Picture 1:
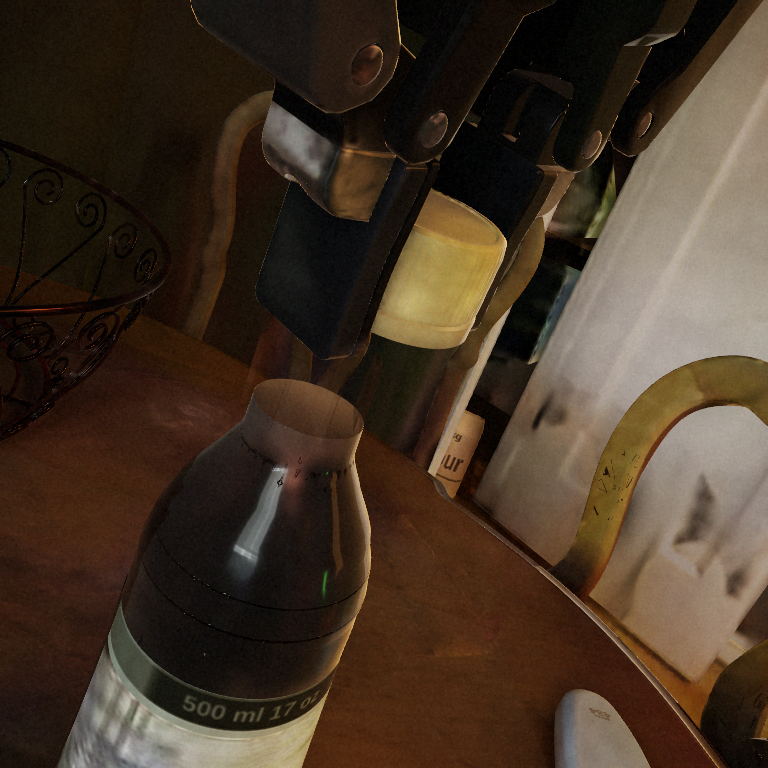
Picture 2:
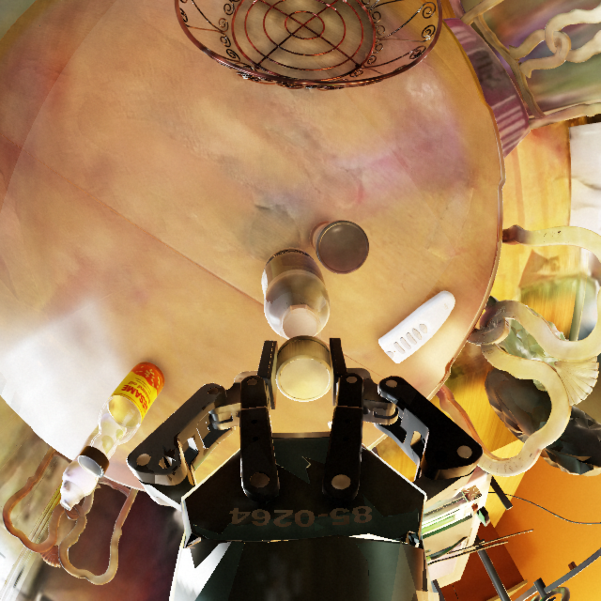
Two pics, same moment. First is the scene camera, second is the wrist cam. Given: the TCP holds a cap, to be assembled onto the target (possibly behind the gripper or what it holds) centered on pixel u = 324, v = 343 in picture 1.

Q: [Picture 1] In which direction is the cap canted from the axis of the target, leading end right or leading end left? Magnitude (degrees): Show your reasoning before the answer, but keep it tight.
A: Leading end at (388, 301)
20 mm back along its center line: (427, 207)
If it were straight, that would be at (425, 204)
The difference has a component of 2.4 px right
At about 5.42 px/mm, that's 2.4 / 5.42 = 0.4 mm
Its back end leans asin(0.4 / 20) = 1° that way, so its leading end points left
=> Left, 1°
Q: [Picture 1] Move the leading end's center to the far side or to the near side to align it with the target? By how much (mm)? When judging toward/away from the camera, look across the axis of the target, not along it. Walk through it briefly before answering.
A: Picture 1: leading end at (388, 301), target at (324, 343)
Picture 2: leading end at (303, 359), target at (300, 332)
Let g be the gap along the axis, d the offset away from picture 1's camera, and s the offset to the right in picture 1
s ≈ 9.4 mm
In picture 1 it looks 11.8 mm out along the axis: 0.93 g + 0.36 d - 0.01 s = 11.8
In picture 2 it looks -0.6 mm across the axis (right is positive): 0.85 d + 0.53 s = -0.6
Solving: g = 15.3 mm, d = -6.6 mm
=> Far side, 6.6 mm
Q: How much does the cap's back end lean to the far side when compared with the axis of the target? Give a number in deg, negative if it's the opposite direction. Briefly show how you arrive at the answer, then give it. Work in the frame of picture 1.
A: If it were straight, the cap would be seen about 73° from end-on
It's seen about 68° from end-on
Its back end leans 73 - 68 = 5° to the near side, so its leading end points to the far side
=> -5
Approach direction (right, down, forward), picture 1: [-0.34, 0.86, 0.38]
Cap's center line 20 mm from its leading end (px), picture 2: (304, 379)
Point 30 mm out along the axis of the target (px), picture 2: (303, 354)
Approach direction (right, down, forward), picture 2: [-0.06, -0.29, 0.96]
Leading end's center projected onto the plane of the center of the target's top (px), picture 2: (301, 348)
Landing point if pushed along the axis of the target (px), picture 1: (362, 370)
